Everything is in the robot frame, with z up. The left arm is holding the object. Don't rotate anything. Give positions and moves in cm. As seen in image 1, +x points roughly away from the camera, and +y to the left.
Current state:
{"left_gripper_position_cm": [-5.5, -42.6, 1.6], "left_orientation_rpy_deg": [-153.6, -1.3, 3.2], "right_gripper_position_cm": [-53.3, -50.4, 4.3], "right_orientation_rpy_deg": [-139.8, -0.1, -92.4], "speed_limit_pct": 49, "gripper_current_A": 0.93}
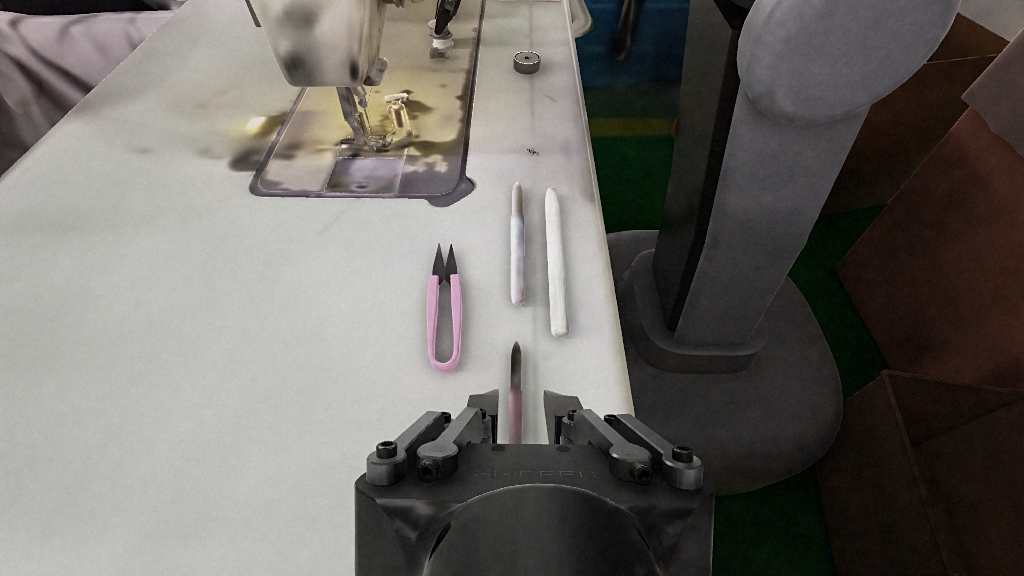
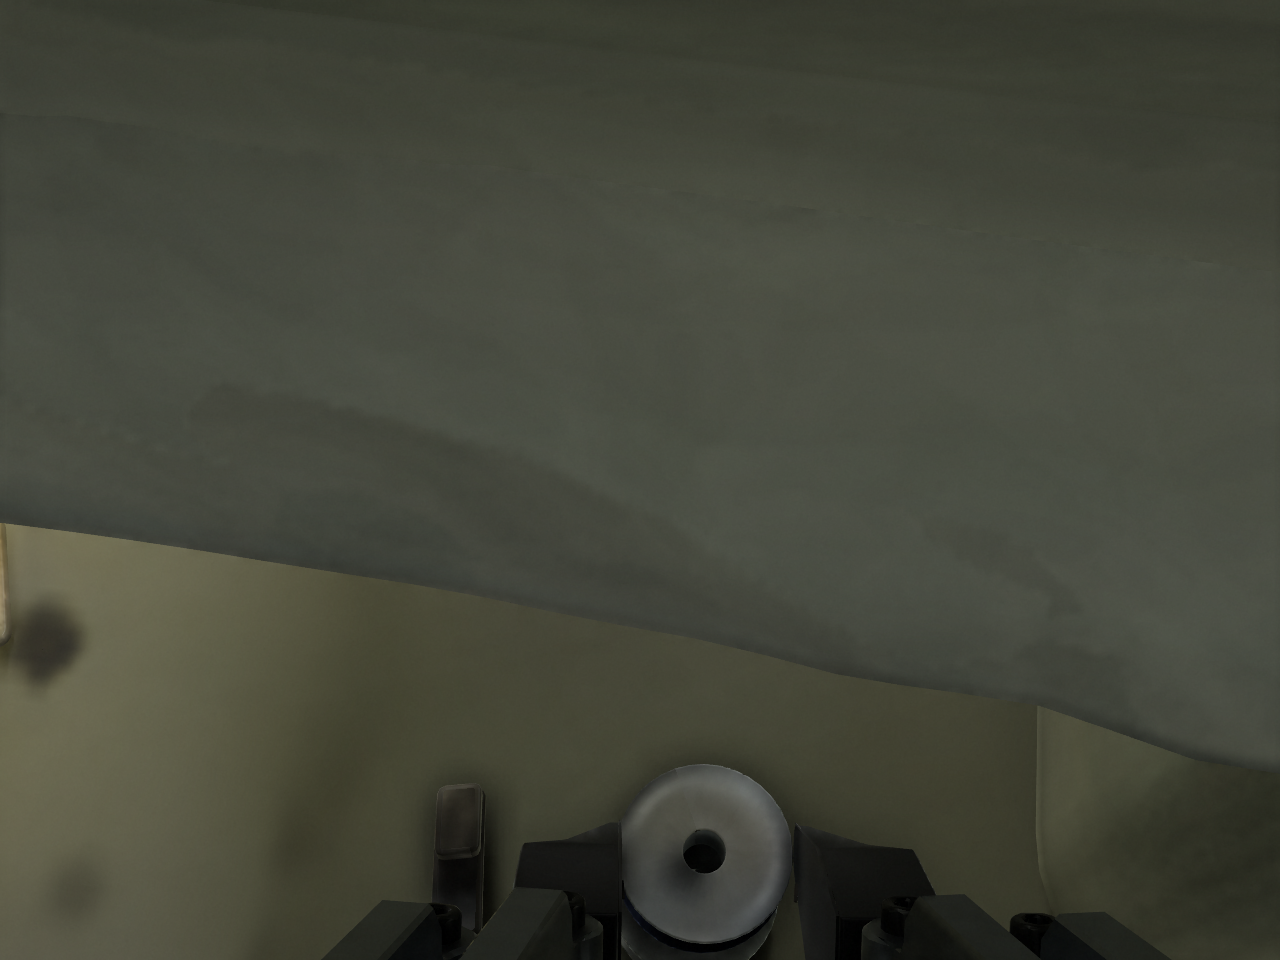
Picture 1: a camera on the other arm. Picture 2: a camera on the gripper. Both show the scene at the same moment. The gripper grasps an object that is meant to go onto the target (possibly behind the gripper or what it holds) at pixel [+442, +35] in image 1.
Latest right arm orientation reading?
[-139.8, -0.1, -92.4]
